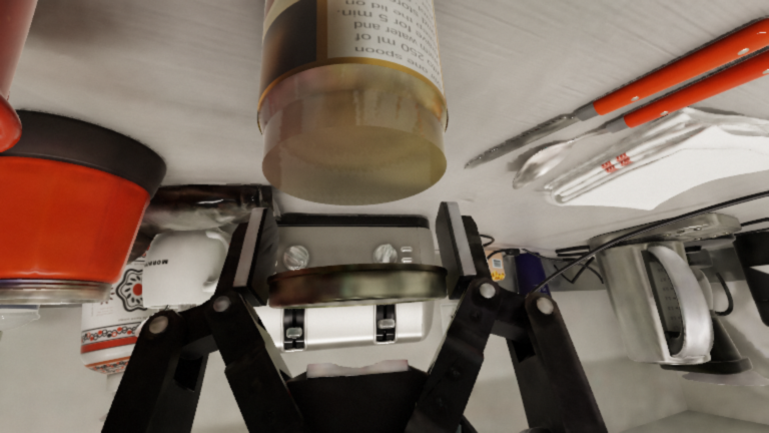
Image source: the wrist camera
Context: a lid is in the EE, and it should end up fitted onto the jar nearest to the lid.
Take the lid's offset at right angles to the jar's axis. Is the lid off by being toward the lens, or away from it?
Away from the lens, 29.1 mm.
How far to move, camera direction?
29.1 mm toward the camera.
